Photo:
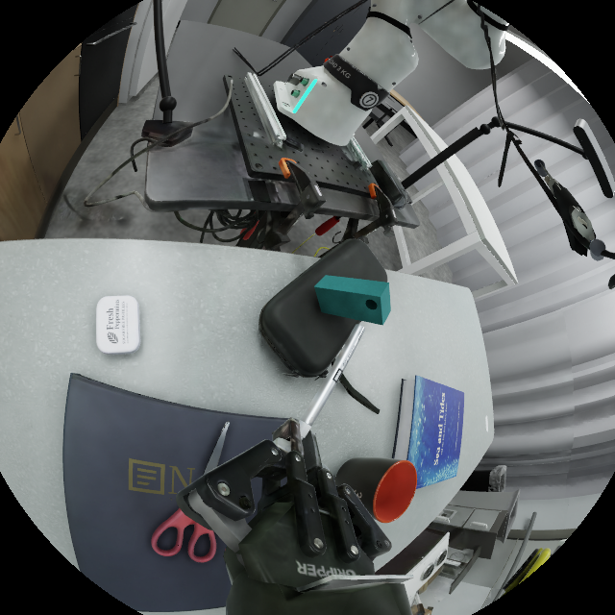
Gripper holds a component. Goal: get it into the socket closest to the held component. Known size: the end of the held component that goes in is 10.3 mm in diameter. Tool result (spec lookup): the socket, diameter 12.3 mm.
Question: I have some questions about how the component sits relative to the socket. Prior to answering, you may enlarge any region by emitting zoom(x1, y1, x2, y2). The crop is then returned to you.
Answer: zoom(320, 280, 420, 380)
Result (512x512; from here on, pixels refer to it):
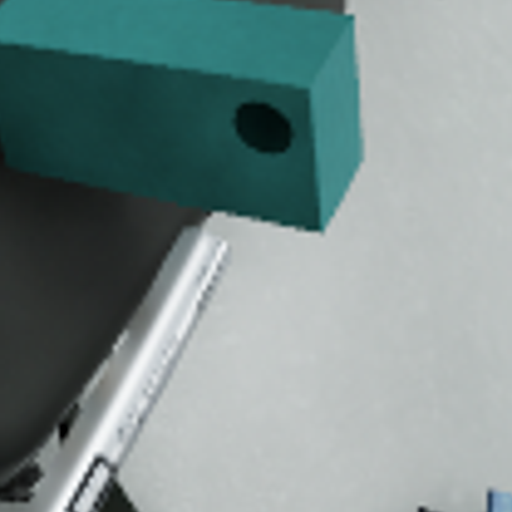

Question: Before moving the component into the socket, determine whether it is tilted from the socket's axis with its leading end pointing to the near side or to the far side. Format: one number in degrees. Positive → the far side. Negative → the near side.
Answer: -8

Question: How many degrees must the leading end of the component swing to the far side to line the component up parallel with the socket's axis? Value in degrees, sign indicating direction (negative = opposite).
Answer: +8

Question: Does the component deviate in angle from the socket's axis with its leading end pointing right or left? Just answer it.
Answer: left

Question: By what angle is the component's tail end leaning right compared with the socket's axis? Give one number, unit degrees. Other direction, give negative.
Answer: +5

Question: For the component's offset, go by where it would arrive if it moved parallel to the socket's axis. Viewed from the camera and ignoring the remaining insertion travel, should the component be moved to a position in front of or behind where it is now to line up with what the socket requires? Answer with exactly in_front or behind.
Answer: in_front

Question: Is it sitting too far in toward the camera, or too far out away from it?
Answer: Too far out away from it
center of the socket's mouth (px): (263, 128)
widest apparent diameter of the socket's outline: 65 px
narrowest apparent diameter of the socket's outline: 46 px
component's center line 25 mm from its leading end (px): (147, 355)
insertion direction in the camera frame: [0.56, -0.59, 0.58]
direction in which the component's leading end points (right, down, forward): [0.51, -0.71, 0.49]
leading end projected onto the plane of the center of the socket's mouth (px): (261, 160)
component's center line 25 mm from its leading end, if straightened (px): (143, 340)
